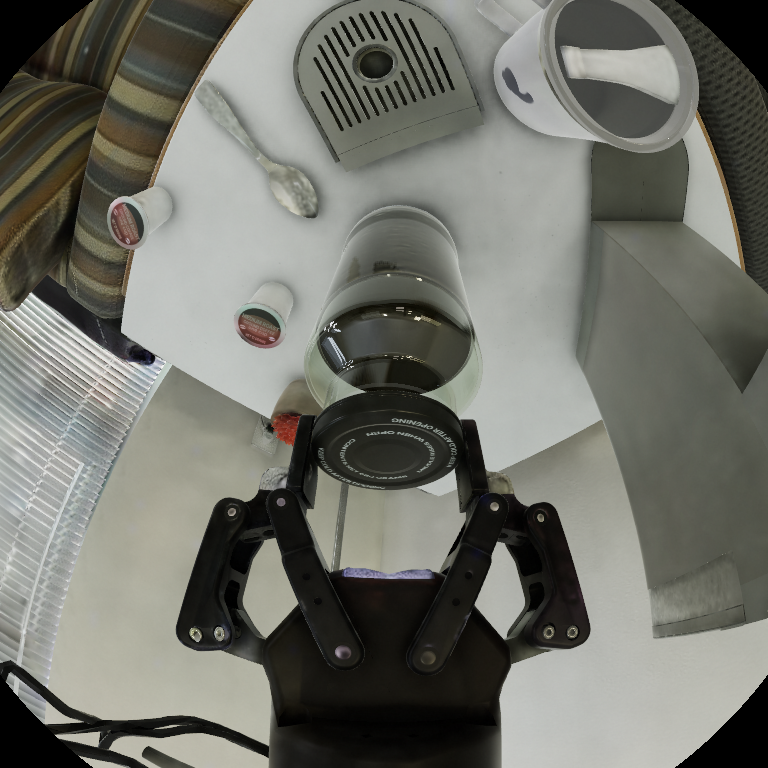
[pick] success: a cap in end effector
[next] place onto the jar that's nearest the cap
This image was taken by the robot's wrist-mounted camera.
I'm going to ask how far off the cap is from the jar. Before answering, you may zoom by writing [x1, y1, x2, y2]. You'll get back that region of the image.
[250, 290, 480, 520]
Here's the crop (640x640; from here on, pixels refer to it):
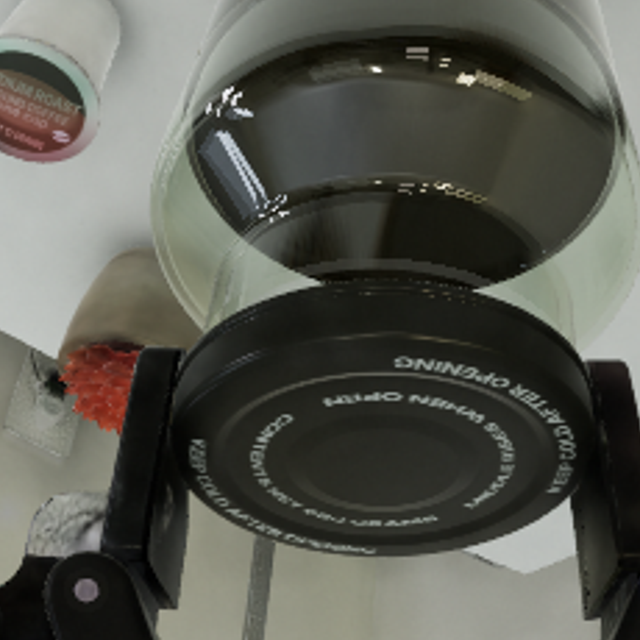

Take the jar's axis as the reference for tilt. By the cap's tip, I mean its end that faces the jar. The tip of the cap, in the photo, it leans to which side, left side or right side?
left

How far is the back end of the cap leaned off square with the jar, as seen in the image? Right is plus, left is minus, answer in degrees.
3°

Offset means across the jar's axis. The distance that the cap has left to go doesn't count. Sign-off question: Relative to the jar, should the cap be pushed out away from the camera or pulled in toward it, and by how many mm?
In toward the camera, 5 mm

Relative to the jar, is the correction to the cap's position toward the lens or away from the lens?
Toward the lens

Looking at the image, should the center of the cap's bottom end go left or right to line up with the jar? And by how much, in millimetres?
0 mm

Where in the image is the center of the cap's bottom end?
(382, 418)

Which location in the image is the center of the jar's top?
(386, 389)

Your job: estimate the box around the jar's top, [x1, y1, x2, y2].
[196, 257, 578, 483]

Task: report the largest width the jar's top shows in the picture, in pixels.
382

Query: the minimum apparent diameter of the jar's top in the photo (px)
226

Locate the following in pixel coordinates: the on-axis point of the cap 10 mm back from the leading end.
(382, 472)

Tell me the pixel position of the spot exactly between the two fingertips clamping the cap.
(382, 356)

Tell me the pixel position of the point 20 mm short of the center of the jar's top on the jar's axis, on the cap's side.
(379, 501)

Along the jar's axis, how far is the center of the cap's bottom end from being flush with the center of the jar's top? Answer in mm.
2 mm

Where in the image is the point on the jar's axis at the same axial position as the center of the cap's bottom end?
(386, 401)

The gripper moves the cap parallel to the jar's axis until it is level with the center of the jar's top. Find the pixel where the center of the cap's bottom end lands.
(383, 407)

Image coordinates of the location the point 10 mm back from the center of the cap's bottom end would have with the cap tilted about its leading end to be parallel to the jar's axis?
(378, 471)
